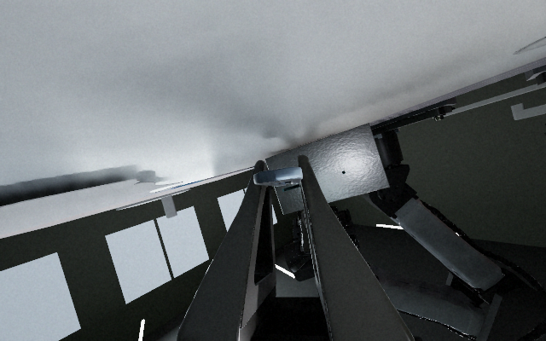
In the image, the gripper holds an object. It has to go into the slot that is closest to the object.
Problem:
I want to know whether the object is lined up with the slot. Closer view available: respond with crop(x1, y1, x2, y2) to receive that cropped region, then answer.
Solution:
crop(250, 110, 350, 210)
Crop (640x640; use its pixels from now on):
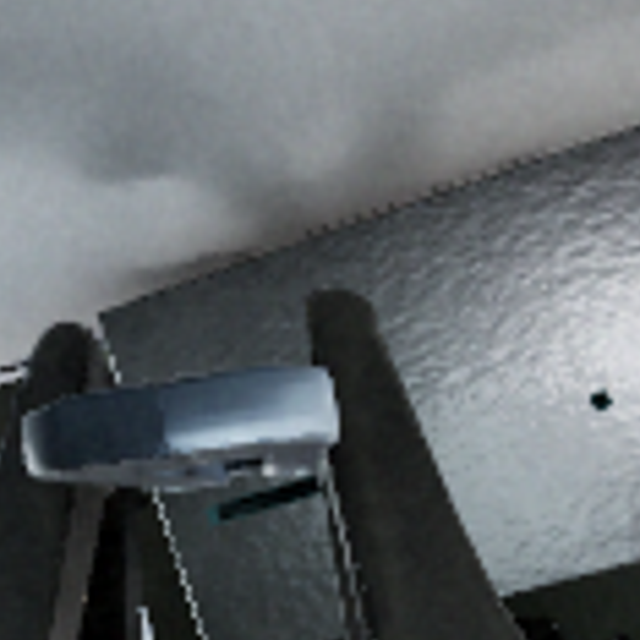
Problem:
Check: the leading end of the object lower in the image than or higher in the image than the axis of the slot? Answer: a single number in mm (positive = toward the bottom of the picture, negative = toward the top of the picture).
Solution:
-8.7
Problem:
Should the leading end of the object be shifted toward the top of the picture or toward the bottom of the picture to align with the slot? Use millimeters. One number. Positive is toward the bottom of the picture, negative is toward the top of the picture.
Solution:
+8.7
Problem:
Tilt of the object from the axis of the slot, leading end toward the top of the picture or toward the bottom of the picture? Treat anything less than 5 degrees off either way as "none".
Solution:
Down
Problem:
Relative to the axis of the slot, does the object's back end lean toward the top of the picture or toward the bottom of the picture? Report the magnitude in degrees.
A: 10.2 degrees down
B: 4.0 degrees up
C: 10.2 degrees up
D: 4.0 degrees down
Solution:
C
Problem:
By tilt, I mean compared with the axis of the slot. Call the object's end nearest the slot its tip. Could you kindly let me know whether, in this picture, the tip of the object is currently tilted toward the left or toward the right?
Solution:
The tip is tilted toward the left.
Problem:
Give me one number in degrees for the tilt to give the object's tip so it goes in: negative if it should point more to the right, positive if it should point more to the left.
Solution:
-2.5°
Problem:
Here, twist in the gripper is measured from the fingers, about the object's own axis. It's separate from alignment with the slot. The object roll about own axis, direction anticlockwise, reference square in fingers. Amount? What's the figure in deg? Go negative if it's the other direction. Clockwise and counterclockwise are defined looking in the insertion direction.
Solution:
+2.7
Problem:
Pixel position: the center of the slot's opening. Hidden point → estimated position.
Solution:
(272, 498)
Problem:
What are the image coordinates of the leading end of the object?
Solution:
(257, 469)
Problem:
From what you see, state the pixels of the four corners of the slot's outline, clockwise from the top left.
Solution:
(216, 506), (324, 473), (330, 489), (221, 521)
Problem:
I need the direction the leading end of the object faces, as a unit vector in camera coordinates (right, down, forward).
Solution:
[0.15, 0.10, 0.98]
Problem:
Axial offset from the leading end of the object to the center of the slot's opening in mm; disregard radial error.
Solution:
Hard to tell from nearly end-on: probably 12 to 34 mm. A look from the side would settle it.
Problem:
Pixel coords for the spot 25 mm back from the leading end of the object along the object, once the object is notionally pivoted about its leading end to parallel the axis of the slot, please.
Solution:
(240, 495)
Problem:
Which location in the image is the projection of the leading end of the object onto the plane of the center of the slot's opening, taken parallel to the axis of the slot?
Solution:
(269, 451)
